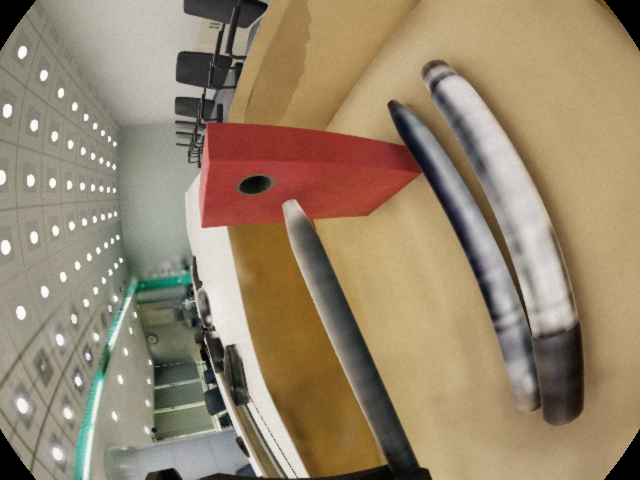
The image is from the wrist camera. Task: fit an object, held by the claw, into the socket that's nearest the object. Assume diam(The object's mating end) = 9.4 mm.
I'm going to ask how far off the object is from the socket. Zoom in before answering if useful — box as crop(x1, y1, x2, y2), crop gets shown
crop(200, 130, 330, 260)
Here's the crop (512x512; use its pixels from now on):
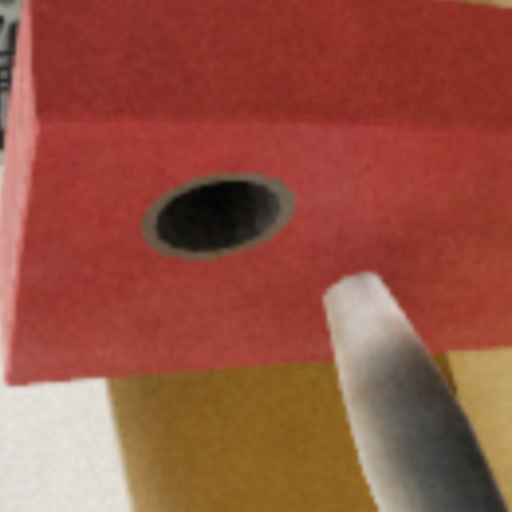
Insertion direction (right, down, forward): [-0.27, -0.92, 0.28]
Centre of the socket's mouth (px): (218, 217)
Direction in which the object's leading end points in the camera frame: [-0.39, -0.88, 0.26]
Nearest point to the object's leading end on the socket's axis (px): (224, 250)
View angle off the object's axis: 65°
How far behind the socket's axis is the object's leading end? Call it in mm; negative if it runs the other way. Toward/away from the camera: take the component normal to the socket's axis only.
13
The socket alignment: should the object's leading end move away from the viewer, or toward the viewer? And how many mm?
13 mm toward
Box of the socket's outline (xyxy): [156, 181, 280, 251]
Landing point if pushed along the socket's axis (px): (344, 260)
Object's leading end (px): (351, 289)
